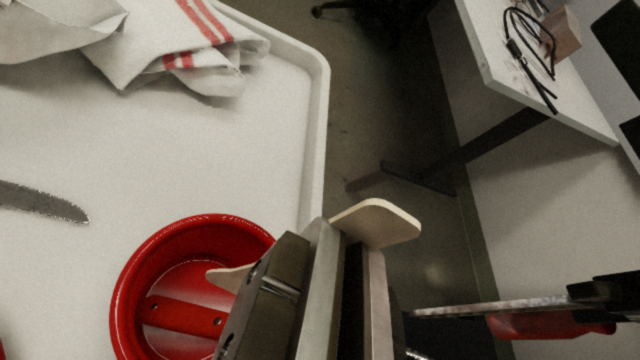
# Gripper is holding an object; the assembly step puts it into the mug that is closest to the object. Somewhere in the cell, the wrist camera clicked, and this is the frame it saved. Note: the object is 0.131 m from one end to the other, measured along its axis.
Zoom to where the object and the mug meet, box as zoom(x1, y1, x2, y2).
zoom(30, 50, 340, 360)
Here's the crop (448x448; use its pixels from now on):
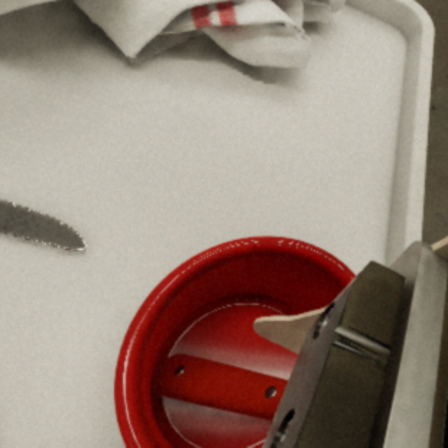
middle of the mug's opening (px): (267, 356)
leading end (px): (286, 346)
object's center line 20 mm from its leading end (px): (300, 340)
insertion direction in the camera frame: [-0.47, 0.43, 0.77]
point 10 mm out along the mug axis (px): (273, 353)
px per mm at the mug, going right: 2.9
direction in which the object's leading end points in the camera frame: [-0.48, 0.40, 0.78]
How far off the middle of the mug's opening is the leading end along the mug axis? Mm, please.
Can't tell exactly when looking along the axis: about 0 to 11 mm. A look from the side would settle it.
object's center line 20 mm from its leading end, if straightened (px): (300, 338)
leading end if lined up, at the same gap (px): (269, 355)
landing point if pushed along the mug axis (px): (284, 347)
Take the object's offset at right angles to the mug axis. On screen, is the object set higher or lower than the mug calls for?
higher
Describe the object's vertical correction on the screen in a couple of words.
Move it down
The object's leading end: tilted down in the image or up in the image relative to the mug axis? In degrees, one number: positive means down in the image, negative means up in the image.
-2
